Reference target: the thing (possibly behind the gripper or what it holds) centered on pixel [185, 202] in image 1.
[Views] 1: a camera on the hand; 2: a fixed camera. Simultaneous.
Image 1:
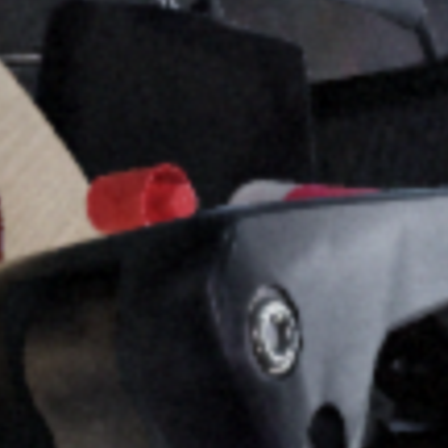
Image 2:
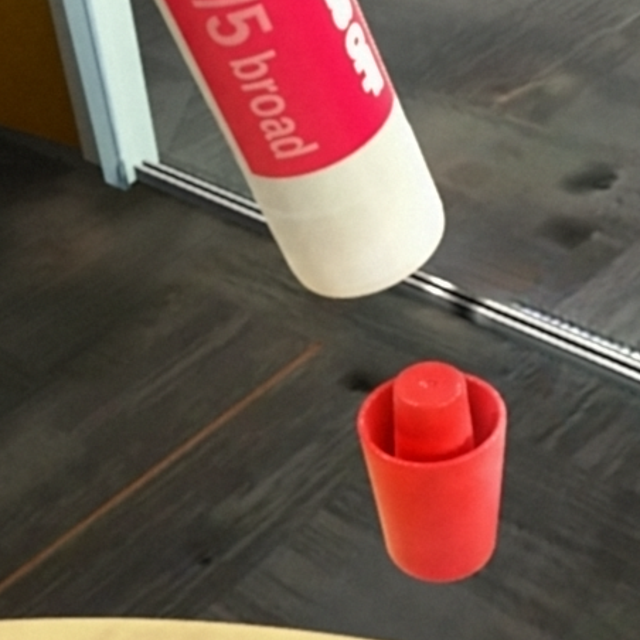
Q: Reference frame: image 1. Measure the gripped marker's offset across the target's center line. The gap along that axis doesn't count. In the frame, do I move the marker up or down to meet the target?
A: up
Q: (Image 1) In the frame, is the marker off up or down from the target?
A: down
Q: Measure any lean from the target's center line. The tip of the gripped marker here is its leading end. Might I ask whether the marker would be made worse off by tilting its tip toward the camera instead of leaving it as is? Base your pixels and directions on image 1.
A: No
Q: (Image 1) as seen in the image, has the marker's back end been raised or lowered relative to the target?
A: it's been lowered.
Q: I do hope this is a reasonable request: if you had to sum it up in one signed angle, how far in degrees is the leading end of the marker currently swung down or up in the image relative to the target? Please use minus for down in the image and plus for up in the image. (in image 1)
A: +5°
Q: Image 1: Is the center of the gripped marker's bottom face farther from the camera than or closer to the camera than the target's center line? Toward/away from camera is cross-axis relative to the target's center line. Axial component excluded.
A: closer
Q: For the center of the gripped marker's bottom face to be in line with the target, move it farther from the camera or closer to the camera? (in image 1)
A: farther
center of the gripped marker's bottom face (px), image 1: (255, 222)
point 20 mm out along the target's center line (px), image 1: (251, 199)
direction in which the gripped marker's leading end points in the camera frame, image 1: [-0.68, -0.10, 0.72]
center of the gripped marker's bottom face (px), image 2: (369, 241)
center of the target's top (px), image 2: (428, 382)
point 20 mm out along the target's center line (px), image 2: (419, 250)
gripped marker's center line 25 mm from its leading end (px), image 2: (286, 63)
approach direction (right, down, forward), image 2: [0.07, 0.82, 0.56]
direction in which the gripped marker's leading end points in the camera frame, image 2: [0.32, 0.70, 0.63]
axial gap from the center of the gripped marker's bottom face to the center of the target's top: 25.5 mm
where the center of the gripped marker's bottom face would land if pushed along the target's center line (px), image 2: (385, 416)
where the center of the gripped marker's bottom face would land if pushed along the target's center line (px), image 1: (169, 225)
